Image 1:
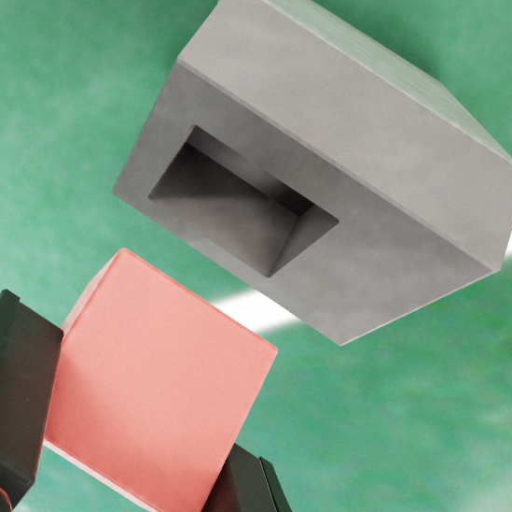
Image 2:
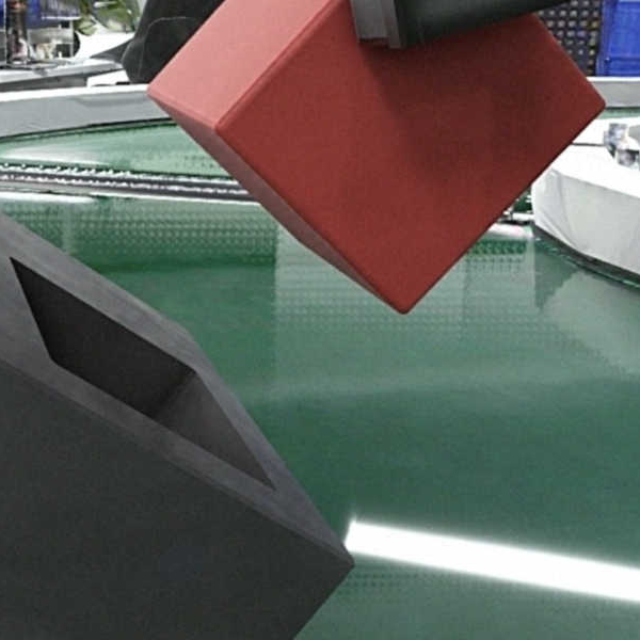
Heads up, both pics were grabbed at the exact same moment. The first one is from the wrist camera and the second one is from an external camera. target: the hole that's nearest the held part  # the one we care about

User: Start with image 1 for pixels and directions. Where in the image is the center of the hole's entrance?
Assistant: (234, 208)
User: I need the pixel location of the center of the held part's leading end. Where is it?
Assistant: (175, 310)
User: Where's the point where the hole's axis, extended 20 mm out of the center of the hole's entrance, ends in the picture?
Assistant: (194, 275)
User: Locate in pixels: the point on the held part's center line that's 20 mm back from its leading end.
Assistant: (127, 396)
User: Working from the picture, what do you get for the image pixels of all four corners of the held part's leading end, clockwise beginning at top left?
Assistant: (123, 244), (281, 348), (217, 362), (90, 279)
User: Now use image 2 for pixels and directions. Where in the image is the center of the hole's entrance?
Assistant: (135, 366)
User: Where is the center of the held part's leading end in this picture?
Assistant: (264, 196)
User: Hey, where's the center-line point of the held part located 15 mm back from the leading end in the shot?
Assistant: (342, 112)
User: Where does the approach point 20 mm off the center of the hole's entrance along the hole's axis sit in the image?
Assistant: (222, 250)
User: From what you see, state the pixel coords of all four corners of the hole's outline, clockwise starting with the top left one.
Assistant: (8, 255), (195, 370), (279, 493), (51, 361)
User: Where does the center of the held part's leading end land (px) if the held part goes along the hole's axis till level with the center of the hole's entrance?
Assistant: (136, 366)
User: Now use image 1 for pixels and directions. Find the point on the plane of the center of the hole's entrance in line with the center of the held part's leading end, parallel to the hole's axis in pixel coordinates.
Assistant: (234, 209)
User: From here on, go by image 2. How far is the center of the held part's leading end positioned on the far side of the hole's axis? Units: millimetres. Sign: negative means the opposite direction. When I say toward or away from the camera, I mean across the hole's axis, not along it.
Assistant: 0.4
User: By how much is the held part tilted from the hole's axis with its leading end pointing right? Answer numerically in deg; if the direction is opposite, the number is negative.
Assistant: -5.9
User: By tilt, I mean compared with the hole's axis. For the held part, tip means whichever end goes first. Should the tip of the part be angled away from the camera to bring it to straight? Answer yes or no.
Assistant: yes
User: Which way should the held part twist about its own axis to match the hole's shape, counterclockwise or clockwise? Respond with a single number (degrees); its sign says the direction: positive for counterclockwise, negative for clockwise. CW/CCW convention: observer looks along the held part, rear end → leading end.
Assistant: 3.5
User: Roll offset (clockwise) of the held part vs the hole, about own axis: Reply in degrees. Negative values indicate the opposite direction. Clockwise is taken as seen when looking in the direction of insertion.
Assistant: 3.5
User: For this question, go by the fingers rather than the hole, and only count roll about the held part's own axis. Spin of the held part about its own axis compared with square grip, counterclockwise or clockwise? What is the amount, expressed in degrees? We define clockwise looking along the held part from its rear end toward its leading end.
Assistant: counterclockwise, 6.8°
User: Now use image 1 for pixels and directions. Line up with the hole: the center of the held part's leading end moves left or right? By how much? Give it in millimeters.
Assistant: left, 0.3 mm
